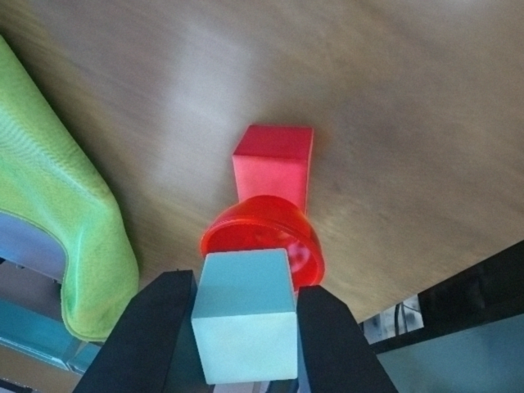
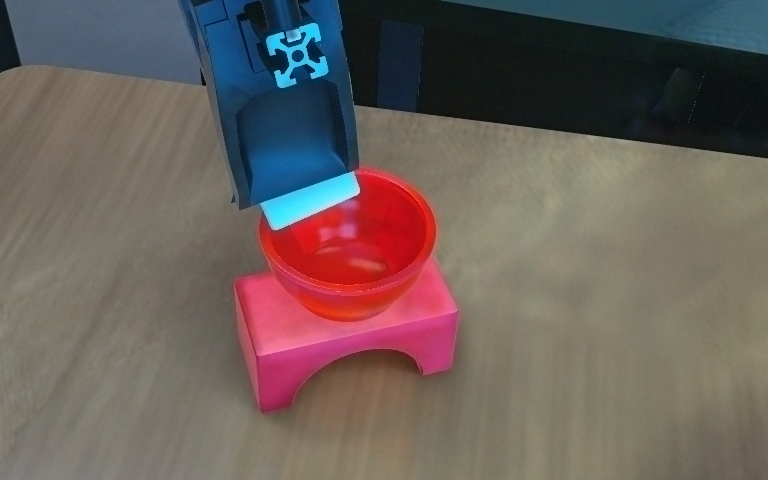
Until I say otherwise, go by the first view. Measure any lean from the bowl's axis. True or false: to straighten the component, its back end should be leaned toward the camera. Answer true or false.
false
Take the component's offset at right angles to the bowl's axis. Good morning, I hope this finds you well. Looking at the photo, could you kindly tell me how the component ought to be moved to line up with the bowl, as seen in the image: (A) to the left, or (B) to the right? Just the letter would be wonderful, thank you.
B
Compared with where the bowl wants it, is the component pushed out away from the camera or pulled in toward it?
Pulled in
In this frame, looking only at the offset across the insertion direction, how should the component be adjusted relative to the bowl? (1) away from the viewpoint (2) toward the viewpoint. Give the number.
1
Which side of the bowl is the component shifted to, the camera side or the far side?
The camera side, 10.8 mm.
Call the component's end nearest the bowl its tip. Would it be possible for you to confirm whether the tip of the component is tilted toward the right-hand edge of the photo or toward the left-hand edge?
It is tilted toward the left-hand edge.
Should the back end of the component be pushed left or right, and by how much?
Left, 11°
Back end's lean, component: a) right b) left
a
